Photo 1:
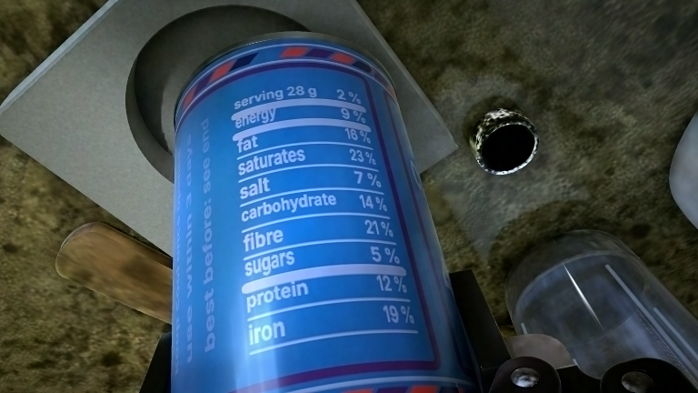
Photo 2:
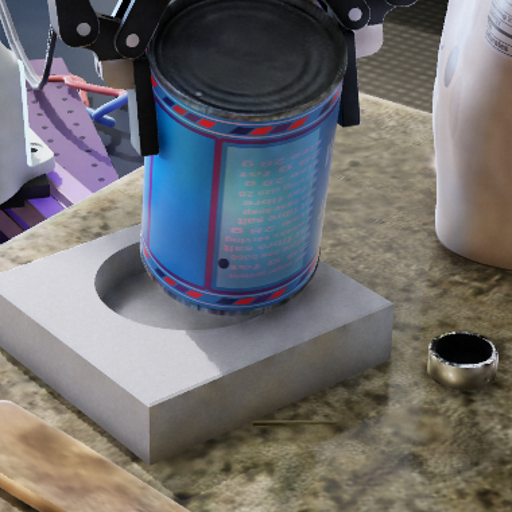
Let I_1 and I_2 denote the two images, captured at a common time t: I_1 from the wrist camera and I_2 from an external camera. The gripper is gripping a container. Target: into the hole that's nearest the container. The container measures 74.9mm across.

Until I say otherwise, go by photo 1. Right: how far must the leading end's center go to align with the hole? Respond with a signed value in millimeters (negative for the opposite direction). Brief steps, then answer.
Leading end at [289, 120], hole at [242, 116]
Gap along the axis ≈ 12.9 mm
Pushed straight in, it lands at [287, 103]
Its miss has a component of 45.3 px right
Scale that way ≈ 2.81 px/mm
Offset = 45.3 / 2.81 = 16.1 mm
Answer: -16.1
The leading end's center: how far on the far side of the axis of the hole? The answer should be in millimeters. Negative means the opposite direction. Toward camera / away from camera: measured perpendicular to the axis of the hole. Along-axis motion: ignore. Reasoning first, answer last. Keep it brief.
Photo 1: leading end at [289, 120], hole at [242, 116]
Photo 2: leading end at [229, 247], hole at [190, 280]
Let g be the gap along the axis, d the offset away from photo 1's camera, and s the offset to the right in photo 1
s ≈ 16.1 mm
In photo 1 it looks 0.0 mm out along the axis: 0.47 g + 0.88 d - 0.07 s = 0.0
In photo 2 it looks 13.4 mm out along the axis: 0.87 g - 0.5 d - 0.04 s = 13.4
Solving: g = 12.9 mm, d = -5.6 mm
Answer: -5.6
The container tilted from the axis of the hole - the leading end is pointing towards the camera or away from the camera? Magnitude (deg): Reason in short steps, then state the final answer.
If it were straight, the container would be seen about 29° from end-on
It's seen about 47° from end-on
Its back end leans 47 - 29 = 18° away from the camera, so its leading end points towards the camera
Answer: Towards, 18°
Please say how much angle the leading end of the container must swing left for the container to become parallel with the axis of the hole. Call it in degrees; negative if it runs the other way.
-4
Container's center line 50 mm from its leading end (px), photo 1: [306, 248]
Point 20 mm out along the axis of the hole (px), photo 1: [240, 145]
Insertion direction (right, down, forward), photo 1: [-0.12, -0.59, 0.80]
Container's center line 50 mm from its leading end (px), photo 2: [237, 162]
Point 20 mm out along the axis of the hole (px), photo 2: [190, 237]
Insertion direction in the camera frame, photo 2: [0.00, 0.90, 0.43]
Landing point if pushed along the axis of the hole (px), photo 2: [229, 274]
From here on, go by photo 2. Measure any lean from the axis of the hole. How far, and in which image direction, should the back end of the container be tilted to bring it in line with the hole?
3° to the left
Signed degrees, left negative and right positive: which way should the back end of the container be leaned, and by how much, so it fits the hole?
-3°
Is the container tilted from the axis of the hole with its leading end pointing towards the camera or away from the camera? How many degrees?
Away, 19°
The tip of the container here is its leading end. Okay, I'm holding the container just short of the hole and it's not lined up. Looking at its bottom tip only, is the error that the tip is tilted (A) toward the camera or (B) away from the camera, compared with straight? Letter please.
B
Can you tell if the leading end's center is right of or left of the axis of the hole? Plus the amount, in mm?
Right, 16.4 mm
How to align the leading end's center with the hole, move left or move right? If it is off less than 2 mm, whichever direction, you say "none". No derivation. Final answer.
Left
